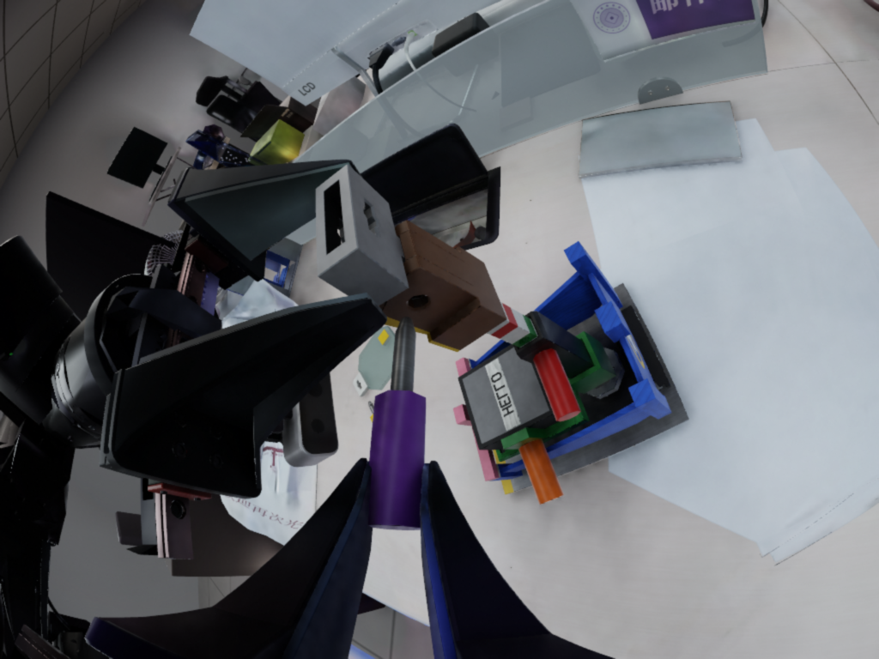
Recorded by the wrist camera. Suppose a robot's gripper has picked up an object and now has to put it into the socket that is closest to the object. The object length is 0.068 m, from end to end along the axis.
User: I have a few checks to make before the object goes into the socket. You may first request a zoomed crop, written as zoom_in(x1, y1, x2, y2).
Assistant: zoom_in(330, 250, 480, 400)
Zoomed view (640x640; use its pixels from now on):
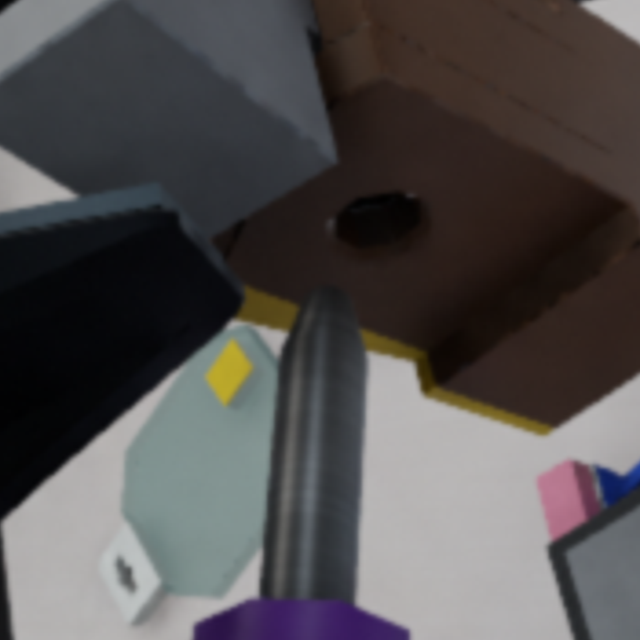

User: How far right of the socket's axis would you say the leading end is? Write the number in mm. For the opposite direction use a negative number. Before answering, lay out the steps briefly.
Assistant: Leading end at (328, 297), socket at (379, 226)
Gap along the axis ≈ 7.6 mm
Pushed straight in, it lands at (311, 222)
Its miss has a component of 64.9 px left
Scale that way ≈ 11.97 px/mm
Offset = 64.9 / 11.97 = 5.4 mm
Final answer: -5.4

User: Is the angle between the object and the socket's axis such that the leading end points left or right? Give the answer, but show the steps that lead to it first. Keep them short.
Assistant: Leading end at (328, 297)
20 mm back along its center line: (312, 517)
If it were straight, that would be at (380, 516)
The difference has a component of 65.8 px left
At about 13.55 px/mm, that's 65.8 / 13.55 = 4.9 mm
Its tail end leans asin(4.9 / 20) = 14° that way, so its leading end points right
Final answer: Right

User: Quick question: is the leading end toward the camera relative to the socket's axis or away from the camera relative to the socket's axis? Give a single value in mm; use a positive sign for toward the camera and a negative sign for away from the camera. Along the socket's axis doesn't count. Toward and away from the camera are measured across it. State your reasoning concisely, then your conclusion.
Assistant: Leading end at (328, 297), socket at (379, 226)
Gap along the axis ≈ 7.6 mm
Pushed straight in, it lands at (311, 222)
Its miss has a component of 20.1 px toward the camera
Scale that way ≈ 7.08 px/mm
Offset = 20.1 / 7.08 = 2.8 mm
Final answer: 2.8

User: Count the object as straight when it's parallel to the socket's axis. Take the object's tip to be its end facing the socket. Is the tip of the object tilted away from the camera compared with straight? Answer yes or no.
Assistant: yes

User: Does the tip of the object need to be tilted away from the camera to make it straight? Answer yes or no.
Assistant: no

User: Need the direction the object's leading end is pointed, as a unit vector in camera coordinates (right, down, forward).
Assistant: [0.01, -0.82, 0.57]

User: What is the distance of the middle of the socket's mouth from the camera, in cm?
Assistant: 13.6 cm

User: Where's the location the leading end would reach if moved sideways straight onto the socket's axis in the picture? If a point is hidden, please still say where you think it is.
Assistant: (398, 299)
